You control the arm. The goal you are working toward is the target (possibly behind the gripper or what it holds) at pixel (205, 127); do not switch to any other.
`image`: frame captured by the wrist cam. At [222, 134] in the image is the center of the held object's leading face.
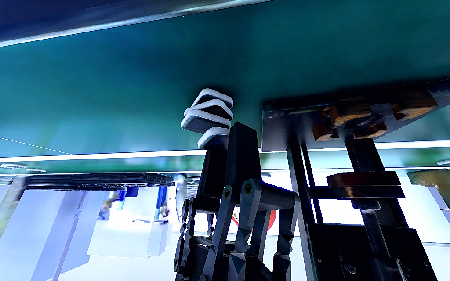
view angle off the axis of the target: 64°
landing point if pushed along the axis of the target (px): [222, 127]

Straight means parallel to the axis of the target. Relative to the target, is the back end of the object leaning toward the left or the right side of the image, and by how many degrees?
Toward the right side, 10 degrees
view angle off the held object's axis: 65°

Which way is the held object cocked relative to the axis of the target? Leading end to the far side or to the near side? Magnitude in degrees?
3° to the far side

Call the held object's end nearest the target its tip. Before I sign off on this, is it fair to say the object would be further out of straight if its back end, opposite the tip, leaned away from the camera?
No

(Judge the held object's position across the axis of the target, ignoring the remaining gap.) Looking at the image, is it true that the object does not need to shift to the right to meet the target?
Yes
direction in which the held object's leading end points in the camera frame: [-0.17, -0.90, 0.39]

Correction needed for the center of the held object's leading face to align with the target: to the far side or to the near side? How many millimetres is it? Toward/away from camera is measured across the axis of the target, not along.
Can't tell exactly from this view: probably between 6.0 mm to the near side and 4.0 mm to the far side. A closer look or another angle would help.
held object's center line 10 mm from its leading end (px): [224, 143]
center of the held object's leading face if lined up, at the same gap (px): [205, 134]

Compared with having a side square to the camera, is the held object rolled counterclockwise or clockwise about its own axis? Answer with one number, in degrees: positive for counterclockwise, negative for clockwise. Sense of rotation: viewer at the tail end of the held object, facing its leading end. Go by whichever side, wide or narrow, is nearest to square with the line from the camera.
-35
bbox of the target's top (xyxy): [181, 115, 229, 136]
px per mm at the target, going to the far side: 0.4
